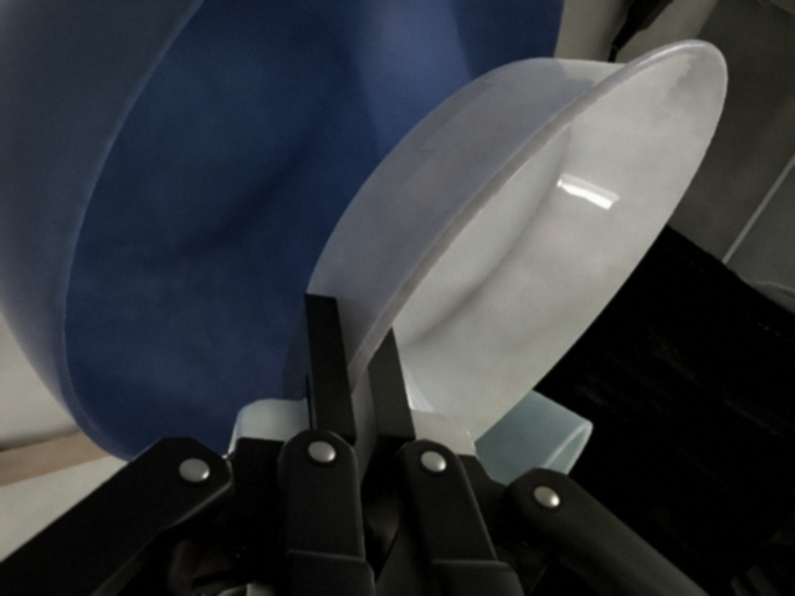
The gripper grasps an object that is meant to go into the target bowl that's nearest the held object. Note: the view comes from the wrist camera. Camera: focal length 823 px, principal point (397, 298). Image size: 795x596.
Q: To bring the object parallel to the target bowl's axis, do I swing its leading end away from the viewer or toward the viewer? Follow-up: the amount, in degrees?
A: 1 degree toward
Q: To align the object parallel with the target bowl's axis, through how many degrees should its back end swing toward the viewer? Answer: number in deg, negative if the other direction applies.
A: -1
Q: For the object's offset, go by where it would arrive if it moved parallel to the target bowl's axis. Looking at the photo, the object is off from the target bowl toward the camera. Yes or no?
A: No
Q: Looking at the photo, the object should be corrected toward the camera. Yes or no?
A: Yes
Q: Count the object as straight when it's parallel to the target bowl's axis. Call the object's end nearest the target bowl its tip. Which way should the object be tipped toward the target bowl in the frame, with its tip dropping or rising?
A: dropping
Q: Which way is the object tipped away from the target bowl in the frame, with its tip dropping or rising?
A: rising
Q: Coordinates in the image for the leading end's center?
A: (440, 223)
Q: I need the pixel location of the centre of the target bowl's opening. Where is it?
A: (358, 196)
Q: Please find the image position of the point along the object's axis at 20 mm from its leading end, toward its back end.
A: (498, 271)
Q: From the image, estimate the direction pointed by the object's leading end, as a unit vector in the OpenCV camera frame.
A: [-0.69, -0.62, 0.38]
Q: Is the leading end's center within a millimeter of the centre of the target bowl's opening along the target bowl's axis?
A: no
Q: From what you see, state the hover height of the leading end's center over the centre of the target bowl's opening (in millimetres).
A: 18
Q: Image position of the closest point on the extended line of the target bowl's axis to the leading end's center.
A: (412, 233)
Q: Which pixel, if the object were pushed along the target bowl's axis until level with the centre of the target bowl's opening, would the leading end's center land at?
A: (388, 188)
